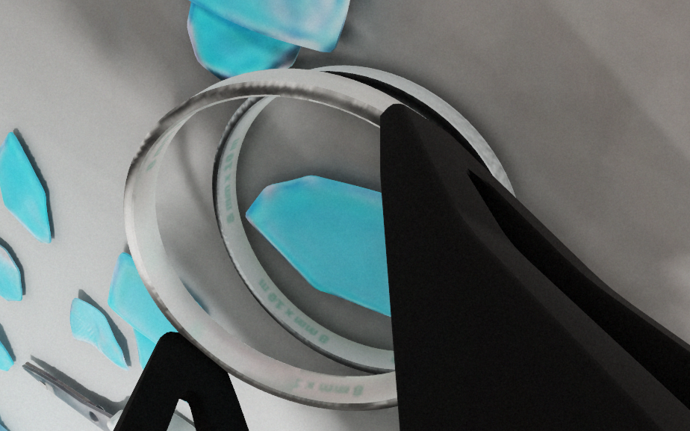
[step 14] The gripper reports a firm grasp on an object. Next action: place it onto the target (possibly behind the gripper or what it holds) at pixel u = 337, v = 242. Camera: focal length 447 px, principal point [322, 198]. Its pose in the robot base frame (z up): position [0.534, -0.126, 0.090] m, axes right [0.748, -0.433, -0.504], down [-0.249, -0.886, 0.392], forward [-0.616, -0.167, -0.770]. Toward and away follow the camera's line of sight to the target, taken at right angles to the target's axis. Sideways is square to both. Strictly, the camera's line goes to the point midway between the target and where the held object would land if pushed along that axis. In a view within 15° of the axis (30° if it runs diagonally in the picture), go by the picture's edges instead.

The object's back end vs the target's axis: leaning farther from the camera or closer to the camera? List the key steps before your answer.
Leading end at [305, 253]
10 mm back along its center line: [289, 281]
If it were straight, that would be at [279, 276]
The difference has a component of 3.2 px closer to the camera
At about 3.11 px/mm, that's 3.2 / 3.11 = 1.0 mm
Its back end leans asin(1.0 / 10) = 6° that way, so its leading end points farther from the camera
=> Closer

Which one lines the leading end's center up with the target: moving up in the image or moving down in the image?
Down

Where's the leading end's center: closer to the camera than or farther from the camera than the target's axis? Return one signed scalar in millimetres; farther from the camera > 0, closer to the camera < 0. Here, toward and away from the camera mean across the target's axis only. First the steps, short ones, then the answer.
Leading end at [305, 253], target at [337, 242]
Gap along the axis ≈ 10.5 mm
Pushed straight on, it lands at [327, 232]
Its miss has a component of 0.9 px farther from the camera
Scale that way ≈ 3.03 px/mm
Offset = 0.9 / 3.03 = 0.3 mm
=> 0.3

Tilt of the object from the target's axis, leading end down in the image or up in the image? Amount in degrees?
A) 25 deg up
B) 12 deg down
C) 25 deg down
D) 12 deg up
D

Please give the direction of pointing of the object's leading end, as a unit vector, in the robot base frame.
[-0.18, 0.16, -0.97]

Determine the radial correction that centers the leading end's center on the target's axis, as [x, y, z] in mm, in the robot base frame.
[1.6, -3.0, 0.0]

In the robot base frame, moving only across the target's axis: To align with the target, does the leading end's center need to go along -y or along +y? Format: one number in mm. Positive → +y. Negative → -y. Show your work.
Move down in the image ≈ 3.4 mm, along [0.38, -0.93, 0.00]
Move farther from the camera ≈ -0.3 mm, along [-0.93, -0.38, 0.00]
y: 3.4 × -0.93 + -0.3 × -0.38 = -3.0 mm
=> -3.0

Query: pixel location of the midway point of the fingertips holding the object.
[274, 255]

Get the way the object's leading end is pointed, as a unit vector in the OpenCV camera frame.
[0.29, -0.48, 0.83]

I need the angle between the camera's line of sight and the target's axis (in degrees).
42 deg

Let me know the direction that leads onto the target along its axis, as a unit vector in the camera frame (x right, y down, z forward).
[0.50, -0.39, 0.77]
